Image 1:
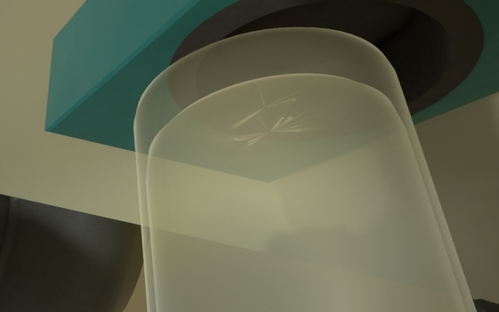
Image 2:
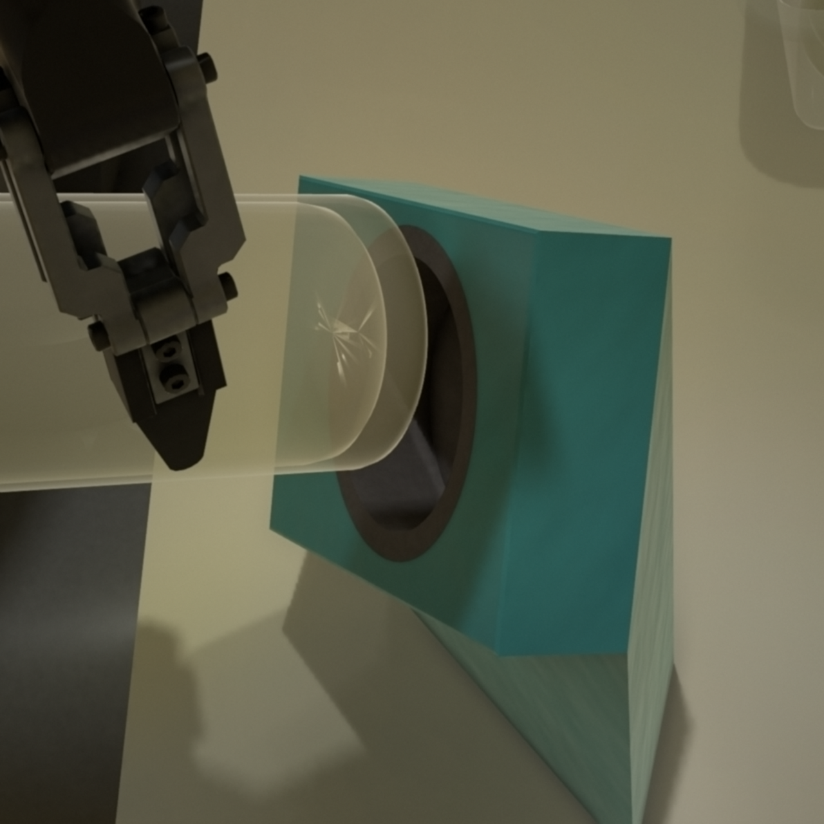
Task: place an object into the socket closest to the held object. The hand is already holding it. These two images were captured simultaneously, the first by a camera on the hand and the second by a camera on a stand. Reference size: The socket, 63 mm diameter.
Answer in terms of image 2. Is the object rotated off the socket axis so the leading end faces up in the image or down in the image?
Up

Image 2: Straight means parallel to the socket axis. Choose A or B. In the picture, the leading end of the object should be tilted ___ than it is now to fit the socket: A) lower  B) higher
A

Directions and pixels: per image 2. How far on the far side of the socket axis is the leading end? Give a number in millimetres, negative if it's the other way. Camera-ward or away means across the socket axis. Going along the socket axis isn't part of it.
+6.3

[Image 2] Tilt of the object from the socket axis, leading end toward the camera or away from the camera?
Away

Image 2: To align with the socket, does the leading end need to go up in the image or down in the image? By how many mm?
Down, 13.8 mm

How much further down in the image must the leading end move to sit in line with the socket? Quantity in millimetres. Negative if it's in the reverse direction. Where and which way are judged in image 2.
+13.8
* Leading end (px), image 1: [263, 103]
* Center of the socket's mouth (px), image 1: [320, 81]
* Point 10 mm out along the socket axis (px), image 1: [325, 116]
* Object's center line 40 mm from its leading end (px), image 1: [296, 265]
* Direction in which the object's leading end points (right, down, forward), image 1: [-0.16, -0.90, 0.41]
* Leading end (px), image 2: [362, 331]
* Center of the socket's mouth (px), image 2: [398, 393]
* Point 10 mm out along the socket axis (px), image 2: [358, 392]
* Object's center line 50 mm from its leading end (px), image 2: [164, 337]
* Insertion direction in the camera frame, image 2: [0.90, 0.02, 0.44]
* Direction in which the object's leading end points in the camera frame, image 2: [0.85, -0.04, 0.53]
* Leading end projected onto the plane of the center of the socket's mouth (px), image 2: [388, 332]
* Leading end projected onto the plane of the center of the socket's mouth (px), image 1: [261, 79]
